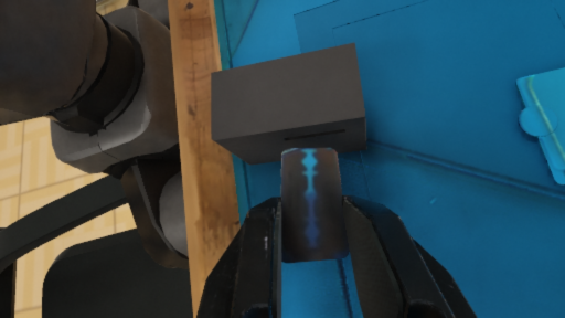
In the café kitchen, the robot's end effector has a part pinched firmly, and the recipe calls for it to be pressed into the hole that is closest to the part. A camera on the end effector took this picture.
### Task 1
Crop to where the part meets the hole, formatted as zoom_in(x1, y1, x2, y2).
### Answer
zoom_in(150, 80, 370, 300)
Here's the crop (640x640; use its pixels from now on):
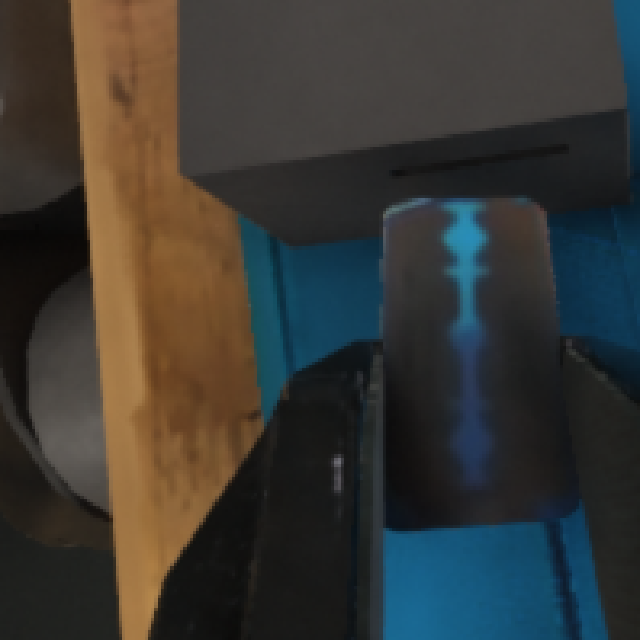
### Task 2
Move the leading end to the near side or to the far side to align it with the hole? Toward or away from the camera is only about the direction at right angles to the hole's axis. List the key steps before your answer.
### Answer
Leading end at (464, 198), hole at (477, 161)
Gap along the axis ≈ 6.7 mm
Pushed straight in, it lands at (459, 149)
Its miss has a component of 13.3 px to the near side
Scale that way ≈ 2.6 px/mm
Offset = 13.3 / 2.6 = 5.1 mm
Final answer: Far side
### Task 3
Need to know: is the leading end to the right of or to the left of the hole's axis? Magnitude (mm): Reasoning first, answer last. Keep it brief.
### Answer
Leading end at (464, 198), hole at (477, 161)
Gap along the axis ≈ 6.7 mm
Pushed straight in, it lands at (459, 149)
Its miss has a component of 17.3 px left
Scale that way ≈ 7.59 px/mm
Offset = 17.3 / 7.59 = 2.3 mm
Final answer: 2.3 mm left
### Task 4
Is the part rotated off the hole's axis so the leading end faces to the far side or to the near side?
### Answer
Far side
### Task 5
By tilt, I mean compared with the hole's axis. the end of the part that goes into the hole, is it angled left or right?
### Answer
right
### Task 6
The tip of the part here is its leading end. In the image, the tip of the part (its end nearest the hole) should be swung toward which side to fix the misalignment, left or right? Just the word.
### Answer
left
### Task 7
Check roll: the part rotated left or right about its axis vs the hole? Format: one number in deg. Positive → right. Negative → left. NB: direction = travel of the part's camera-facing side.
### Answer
14
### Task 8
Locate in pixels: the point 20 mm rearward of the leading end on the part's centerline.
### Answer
(469, 348)
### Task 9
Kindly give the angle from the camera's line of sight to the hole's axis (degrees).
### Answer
70
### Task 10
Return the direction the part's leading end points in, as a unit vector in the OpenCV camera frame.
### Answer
[0.00, -0.91, 0.42]
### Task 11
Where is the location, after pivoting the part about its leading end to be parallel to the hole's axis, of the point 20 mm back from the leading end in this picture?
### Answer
(478, 353)
